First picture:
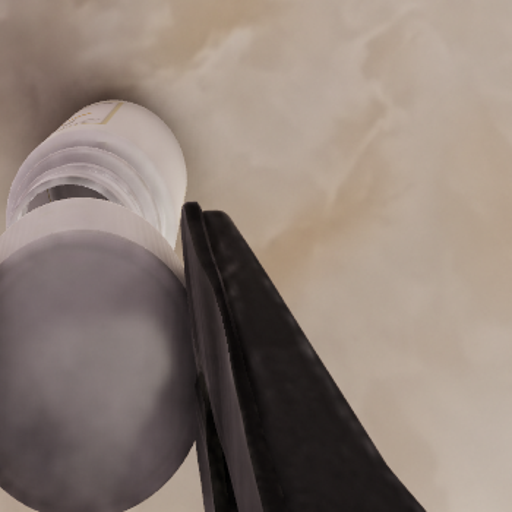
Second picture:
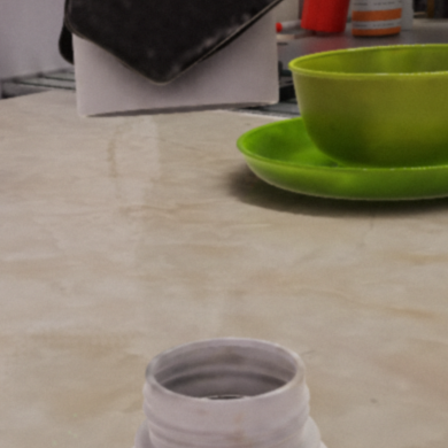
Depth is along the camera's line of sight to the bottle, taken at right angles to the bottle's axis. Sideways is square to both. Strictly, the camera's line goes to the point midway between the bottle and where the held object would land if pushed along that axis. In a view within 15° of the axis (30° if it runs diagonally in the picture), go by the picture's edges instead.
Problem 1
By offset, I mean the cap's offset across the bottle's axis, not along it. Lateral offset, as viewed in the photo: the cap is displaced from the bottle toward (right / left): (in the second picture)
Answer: Left
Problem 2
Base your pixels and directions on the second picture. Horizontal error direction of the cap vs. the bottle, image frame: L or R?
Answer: L
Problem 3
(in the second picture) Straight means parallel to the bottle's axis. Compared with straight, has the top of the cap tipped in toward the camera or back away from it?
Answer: It has tipped 11.0 degrees back away from the camera.
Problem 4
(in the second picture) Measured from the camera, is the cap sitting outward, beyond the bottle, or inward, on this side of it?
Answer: Outward
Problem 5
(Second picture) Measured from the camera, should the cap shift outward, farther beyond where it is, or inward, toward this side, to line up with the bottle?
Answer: Inward
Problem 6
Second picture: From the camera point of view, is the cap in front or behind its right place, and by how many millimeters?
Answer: Behind, 8 mm
